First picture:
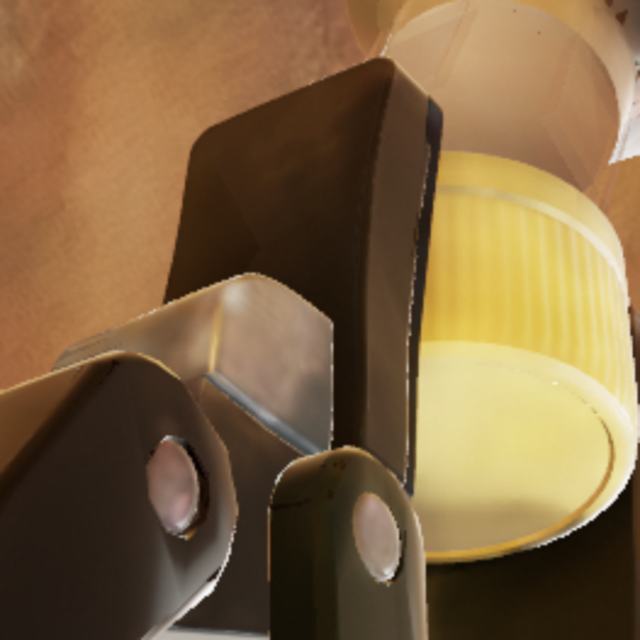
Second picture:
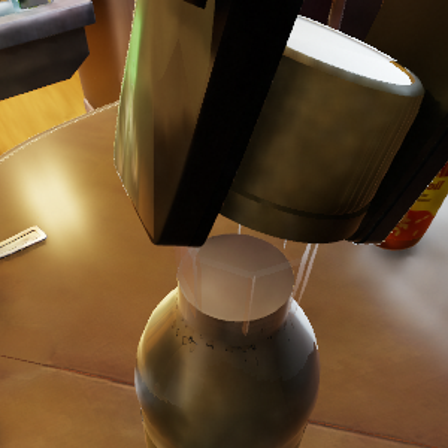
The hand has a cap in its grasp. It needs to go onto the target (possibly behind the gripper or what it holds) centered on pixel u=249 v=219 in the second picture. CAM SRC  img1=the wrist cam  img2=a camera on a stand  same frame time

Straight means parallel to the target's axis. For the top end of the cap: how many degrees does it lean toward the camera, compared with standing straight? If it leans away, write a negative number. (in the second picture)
-13°

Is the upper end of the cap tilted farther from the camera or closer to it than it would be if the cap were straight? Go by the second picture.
farther

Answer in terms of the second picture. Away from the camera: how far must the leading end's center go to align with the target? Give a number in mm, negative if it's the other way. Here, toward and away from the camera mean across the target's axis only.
0

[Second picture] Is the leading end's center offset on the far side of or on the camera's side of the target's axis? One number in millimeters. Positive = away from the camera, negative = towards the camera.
0

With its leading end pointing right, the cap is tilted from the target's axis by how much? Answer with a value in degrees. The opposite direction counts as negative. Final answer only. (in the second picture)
-13

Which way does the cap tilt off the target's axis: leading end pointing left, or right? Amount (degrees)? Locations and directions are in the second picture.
13° left
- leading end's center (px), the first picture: (436, 281)
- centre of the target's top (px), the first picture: (459, 209)
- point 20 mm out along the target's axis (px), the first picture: (410, 341)
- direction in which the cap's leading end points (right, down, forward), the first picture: [-0.03, -0.73, 0.68]
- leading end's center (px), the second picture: (267, 183)
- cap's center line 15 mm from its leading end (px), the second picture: (304, 82)
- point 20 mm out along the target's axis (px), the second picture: (261, 107)
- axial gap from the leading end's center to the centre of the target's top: 8 mm
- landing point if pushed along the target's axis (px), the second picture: (261, 222)
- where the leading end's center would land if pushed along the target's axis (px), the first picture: (455, 229)
